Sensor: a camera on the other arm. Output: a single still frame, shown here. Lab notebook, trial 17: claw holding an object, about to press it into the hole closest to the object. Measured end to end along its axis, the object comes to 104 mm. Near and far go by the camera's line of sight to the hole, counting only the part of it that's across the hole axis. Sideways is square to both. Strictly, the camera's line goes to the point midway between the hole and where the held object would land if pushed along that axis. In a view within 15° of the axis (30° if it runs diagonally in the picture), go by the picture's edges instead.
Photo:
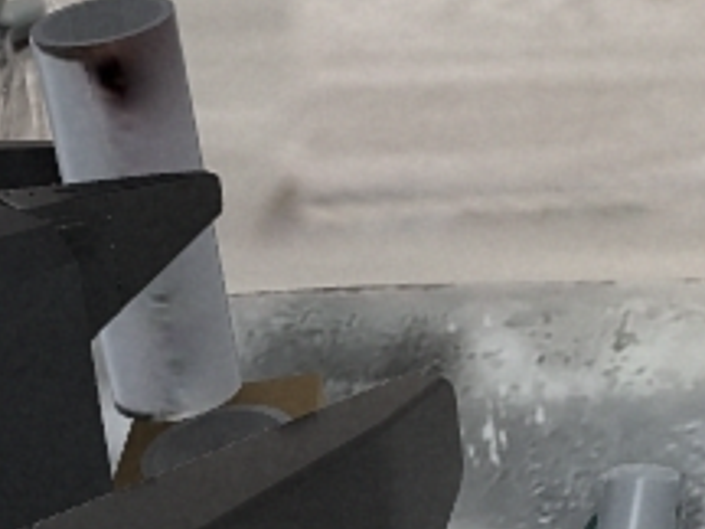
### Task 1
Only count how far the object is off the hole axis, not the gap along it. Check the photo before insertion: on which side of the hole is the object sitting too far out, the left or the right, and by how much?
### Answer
The left, 6.5 mm

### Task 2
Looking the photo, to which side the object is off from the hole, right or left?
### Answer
Left

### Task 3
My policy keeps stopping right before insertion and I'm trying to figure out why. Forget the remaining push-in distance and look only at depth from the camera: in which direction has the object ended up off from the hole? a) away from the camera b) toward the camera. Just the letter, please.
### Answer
a

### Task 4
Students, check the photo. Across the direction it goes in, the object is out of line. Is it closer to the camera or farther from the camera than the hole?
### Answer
Farther
